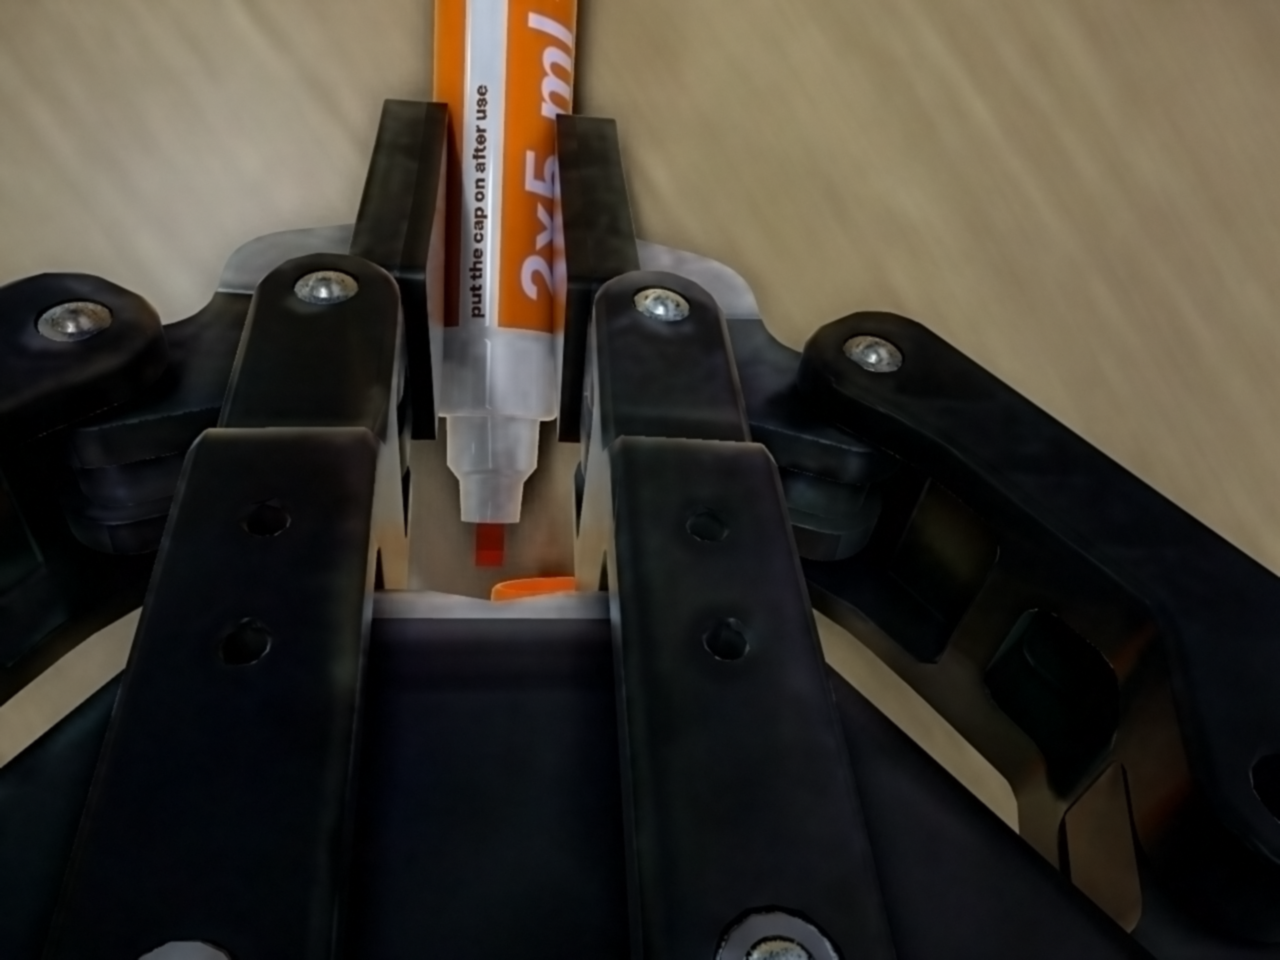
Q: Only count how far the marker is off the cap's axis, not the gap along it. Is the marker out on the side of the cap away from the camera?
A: Yes

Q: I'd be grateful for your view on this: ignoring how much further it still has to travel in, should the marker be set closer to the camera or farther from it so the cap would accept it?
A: closer

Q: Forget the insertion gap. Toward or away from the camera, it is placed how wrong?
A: Too far away from the camera

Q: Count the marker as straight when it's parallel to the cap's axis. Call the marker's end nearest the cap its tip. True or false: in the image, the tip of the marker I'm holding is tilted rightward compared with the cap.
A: False

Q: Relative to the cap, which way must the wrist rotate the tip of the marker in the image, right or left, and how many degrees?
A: Right, 3 degrees

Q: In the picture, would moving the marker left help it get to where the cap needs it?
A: No

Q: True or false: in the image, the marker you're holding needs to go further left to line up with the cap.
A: False

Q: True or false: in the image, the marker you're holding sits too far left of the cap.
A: True
